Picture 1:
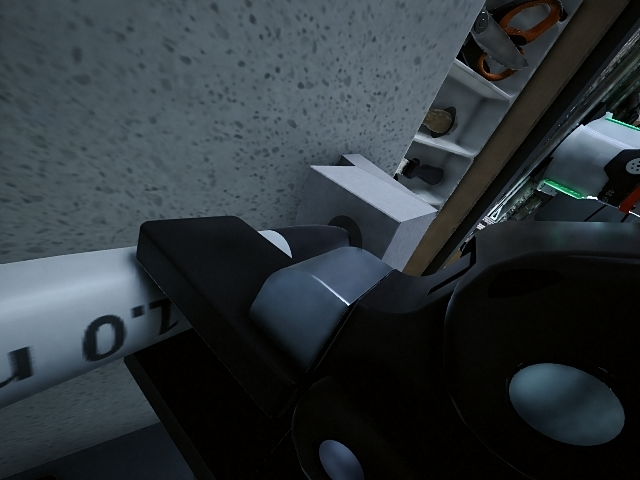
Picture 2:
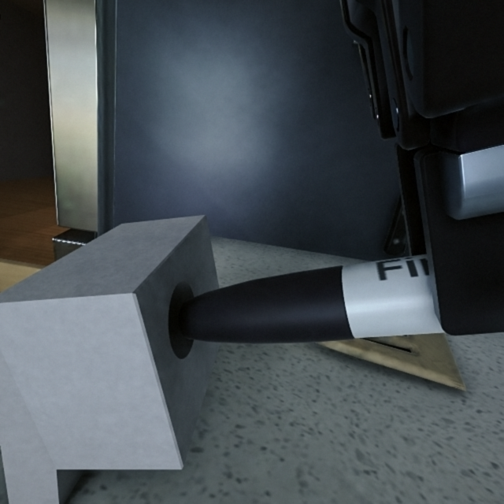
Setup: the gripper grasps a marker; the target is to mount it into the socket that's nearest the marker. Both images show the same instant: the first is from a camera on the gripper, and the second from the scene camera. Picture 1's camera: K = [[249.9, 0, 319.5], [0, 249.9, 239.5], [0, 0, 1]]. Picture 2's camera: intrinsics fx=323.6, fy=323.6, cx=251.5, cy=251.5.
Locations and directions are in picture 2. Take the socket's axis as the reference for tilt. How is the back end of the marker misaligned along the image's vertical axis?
Tilted up
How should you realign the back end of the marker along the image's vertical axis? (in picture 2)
Tilt it down
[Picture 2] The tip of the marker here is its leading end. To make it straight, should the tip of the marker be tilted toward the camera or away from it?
The tip should be tilted 14° toward the camera.
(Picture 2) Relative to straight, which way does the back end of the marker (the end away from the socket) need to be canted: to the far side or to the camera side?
Far side
